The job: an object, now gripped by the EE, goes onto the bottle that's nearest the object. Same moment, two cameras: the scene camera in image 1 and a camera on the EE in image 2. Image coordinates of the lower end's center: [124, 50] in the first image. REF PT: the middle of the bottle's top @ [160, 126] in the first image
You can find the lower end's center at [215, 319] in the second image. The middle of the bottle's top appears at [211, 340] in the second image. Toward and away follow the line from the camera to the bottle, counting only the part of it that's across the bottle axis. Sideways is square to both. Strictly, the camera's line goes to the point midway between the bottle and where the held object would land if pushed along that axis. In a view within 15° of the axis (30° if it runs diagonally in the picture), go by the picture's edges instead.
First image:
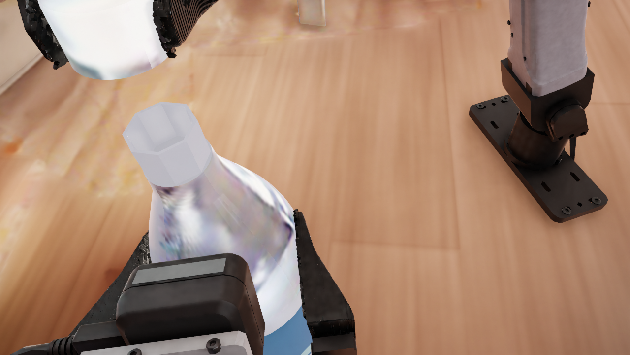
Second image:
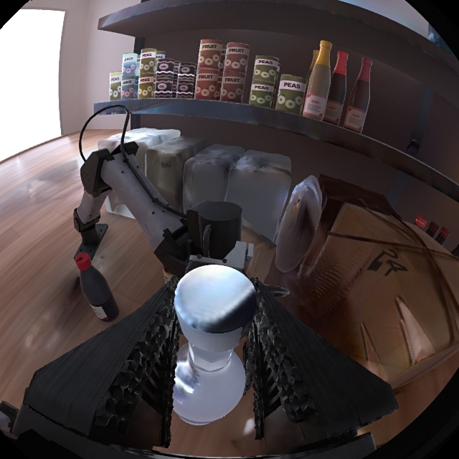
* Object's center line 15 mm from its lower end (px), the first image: [107, 9]
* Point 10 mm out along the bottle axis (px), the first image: [150, 108]
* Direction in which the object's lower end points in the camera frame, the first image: [0.02, 0.64, 0.77]
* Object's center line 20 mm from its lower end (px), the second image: [215, 297]
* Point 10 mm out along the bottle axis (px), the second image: [212, 334]
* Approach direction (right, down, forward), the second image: [-0.12, 0.81, 0.58]
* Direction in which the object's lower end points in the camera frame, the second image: [-0.05, 0.79, 0.61]
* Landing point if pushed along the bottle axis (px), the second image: [211, 345]
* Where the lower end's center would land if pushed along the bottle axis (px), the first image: [160, 121]
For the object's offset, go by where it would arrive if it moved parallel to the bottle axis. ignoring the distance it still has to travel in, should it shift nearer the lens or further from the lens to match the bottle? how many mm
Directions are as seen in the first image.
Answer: nearer the lens, 3.1 mm
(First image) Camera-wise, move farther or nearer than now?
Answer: Nearer
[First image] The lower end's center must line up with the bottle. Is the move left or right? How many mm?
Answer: Left, 1.1 mm
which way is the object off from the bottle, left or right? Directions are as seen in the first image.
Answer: right
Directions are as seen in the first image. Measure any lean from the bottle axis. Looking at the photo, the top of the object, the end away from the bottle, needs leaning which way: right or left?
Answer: left
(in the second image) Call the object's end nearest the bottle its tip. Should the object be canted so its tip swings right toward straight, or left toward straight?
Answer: Left
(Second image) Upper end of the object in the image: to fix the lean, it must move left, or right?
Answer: right
